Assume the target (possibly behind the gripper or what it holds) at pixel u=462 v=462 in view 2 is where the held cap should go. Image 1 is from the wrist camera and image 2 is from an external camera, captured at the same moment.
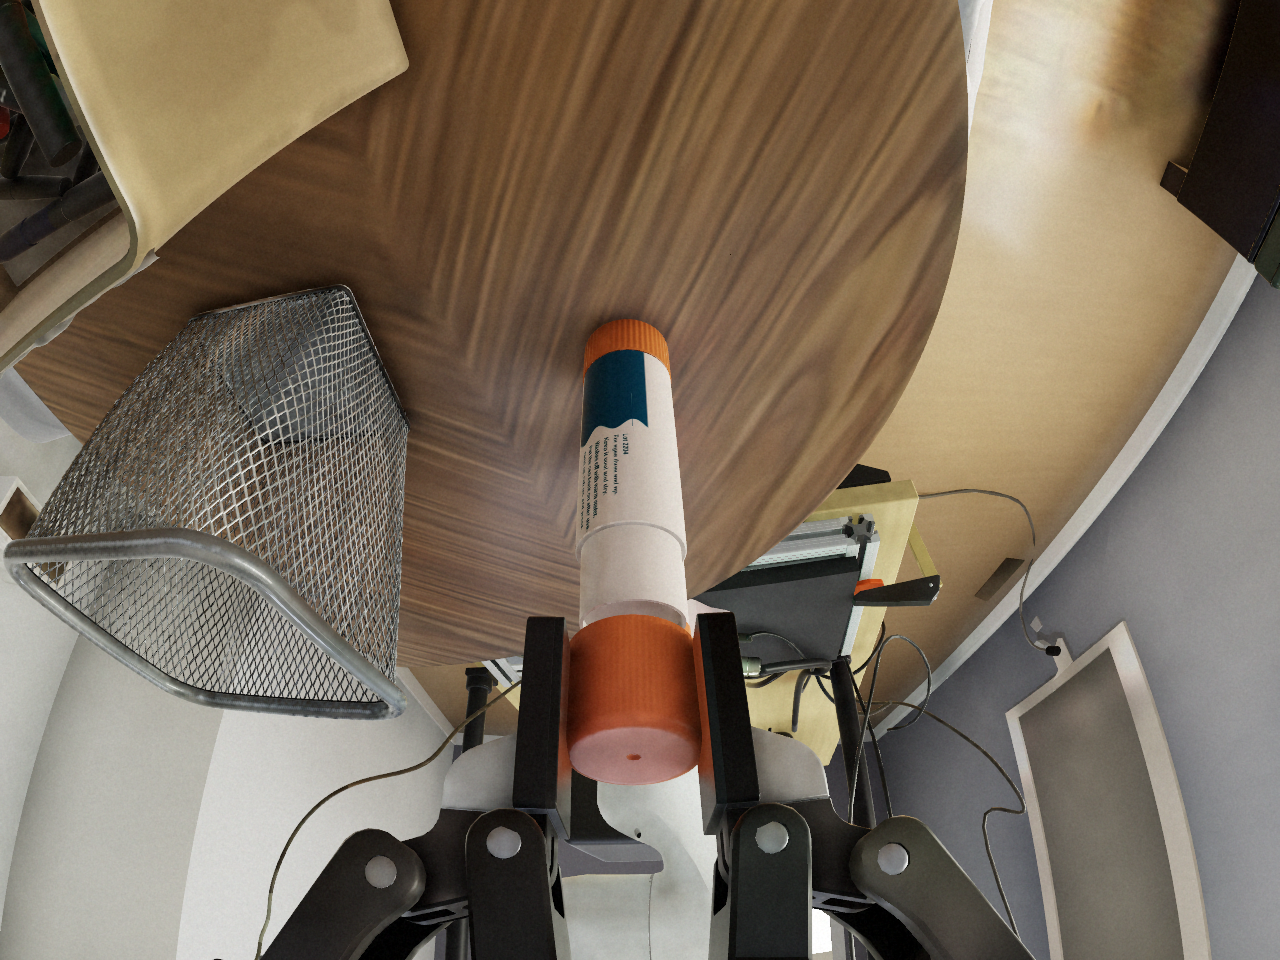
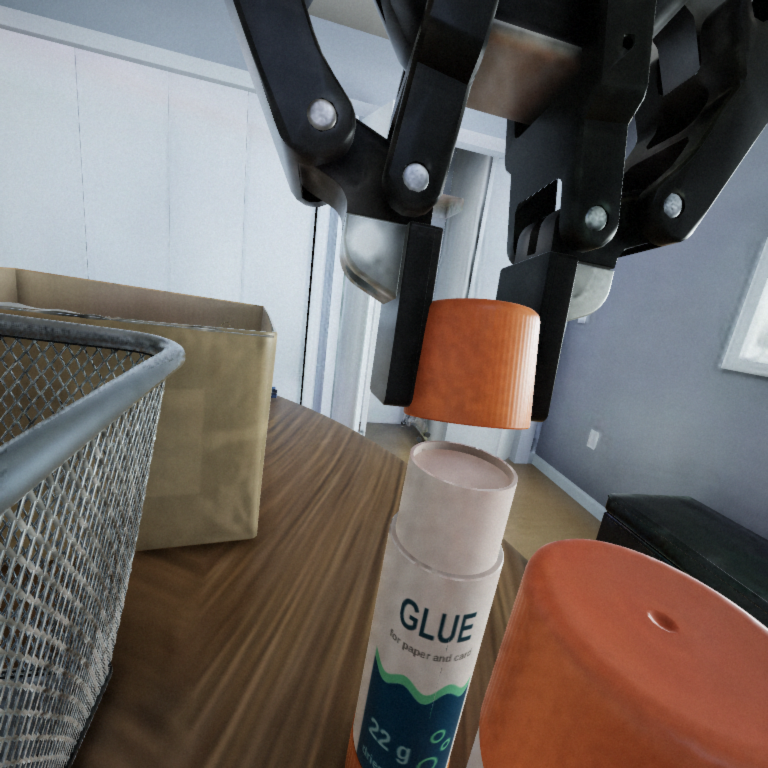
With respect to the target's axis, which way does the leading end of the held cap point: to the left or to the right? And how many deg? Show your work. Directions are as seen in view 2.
Leading end at x=464, y=419
20 mm back along its center line: x=473, y=331
If it were straight, that would be at x=483, y=331
The difference has a component of 10.5 px to the left
At about 4.66 px/mm, that's 10.5 / 4.66 = 2.3 mm
Its tail end leans asin(2.3 / 20) = 7° that way, so its leading end points to the right
Answer: Right, 7°

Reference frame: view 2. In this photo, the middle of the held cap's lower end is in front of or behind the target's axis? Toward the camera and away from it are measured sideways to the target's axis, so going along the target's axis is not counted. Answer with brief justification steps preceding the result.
View 2: leading end at x=464, y=419, target at x=462, y=462
View 1: leading end at x=632, y=656, target at x=633, y=625
Let g be the gap along the axis, d the offset away from view 2's camera, and s the offset to the right in view 2
s ≈ -1.8 mm
In view 2 it looks 9.3 mm out along the axis: 0.92 g + 0.39 d = 9.3
In view 1 it looks 6.6 mm out along the axis: 0.89 g - 0.4 d + 0.2 s = 6.6
Solving: g = 9.0 mm, d = 2.6 mm
Answer: Behind

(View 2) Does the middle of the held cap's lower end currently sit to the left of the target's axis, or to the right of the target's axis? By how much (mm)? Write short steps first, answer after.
Leading end at x=464, y=419, target at x=462, y=462
Gap along the axis ≈ 9.0 mm
Pushed straight on, it lands at x=456, y=455
Its miss has a component of 8.0 px to the left
Scale that way ≈ 4.51 px/mm
Offset = 8.0 / 4.51 = 1.8 mm
Answer: Left, 1.8 mm

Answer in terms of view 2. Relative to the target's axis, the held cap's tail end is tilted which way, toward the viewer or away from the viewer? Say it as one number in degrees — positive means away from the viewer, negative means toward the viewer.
12
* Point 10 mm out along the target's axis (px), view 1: x=634, y=666
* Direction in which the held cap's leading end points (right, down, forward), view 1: [-0.02, -0.58, 0.81]
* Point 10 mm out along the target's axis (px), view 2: x=472, y=420
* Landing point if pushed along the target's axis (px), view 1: x=631, y=619

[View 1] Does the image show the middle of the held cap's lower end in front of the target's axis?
Yes

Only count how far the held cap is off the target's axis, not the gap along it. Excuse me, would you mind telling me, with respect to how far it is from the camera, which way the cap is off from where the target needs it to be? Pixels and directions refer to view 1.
Too near the camera
